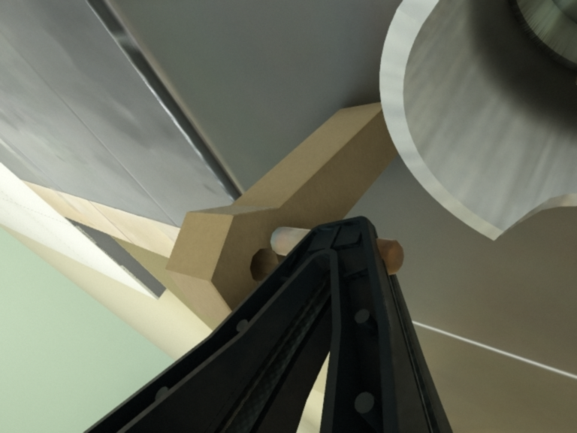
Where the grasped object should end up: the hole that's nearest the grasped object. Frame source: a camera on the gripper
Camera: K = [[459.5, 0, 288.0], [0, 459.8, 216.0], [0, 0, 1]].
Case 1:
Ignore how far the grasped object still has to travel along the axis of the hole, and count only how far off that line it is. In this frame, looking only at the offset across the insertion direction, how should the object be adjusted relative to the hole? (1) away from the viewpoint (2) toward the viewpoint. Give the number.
2

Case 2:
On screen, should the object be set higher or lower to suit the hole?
lower

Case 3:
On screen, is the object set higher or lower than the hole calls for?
higher
